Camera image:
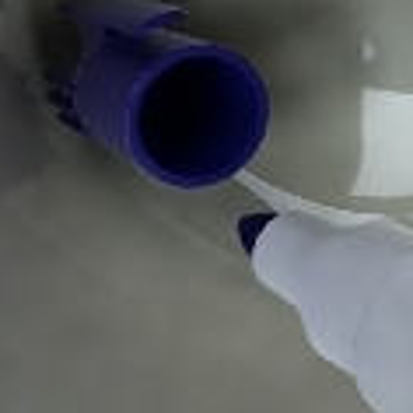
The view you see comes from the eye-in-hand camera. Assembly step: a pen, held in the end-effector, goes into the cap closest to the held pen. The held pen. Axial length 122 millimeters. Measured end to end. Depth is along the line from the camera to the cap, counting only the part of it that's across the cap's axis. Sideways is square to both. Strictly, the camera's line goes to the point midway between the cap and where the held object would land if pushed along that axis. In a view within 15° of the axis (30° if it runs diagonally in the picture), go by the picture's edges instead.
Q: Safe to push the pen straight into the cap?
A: Not yet. Swing the pen's back end 14° toward the camera, pivoting on its leading end. Move the pen 0.7 cm up in the image. Then push it straight in.
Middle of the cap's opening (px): (199, 116)
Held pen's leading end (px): (243, 224)
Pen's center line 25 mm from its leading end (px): (405, 313)
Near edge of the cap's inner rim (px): (147, 88)
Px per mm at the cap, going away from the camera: 8.8
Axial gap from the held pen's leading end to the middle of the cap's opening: 2.6 cm
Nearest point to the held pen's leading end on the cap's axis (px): (285, 155)
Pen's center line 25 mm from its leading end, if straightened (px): (349, 287)
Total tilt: 14°
